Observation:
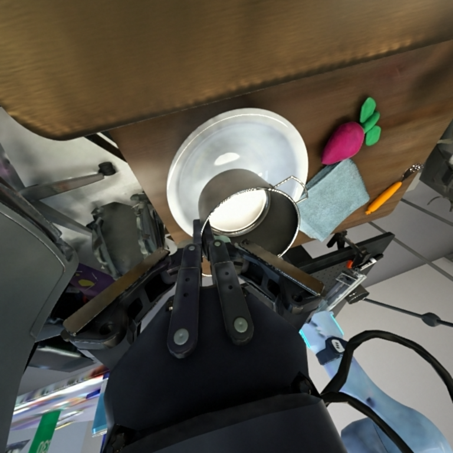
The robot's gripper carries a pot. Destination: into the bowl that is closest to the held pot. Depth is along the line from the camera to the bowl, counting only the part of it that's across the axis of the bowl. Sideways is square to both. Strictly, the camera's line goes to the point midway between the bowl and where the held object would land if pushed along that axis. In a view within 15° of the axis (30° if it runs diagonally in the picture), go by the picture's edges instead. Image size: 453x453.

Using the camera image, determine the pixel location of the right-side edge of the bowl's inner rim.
(302, 157)

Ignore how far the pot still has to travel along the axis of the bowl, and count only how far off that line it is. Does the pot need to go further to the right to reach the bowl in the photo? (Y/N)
Y

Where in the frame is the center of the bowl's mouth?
(242, 195)

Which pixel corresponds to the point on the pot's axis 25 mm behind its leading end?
(239, 215)

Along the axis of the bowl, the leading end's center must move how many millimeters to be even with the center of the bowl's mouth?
Unclear at this size: about 24 to 50 mm. A closer look would settle it.

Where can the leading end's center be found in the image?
(234, 205)

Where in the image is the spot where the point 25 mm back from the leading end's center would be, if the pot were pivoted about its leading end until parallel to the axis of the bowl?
(240, 216)

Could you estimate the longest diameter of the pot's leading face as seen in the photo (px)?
73

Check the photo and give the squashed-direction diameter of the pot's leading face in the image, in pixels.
63

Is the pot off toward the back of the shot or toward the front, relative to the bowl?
Toward the front

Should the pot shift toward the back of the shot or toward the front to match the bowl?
Toward the back

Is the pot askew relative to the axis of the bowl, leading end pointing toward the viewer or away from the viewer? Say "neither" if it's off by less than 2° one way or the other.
away

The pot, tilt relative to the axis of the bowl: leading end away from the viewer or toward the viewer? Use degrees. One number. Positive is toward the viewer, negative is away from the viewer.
-6
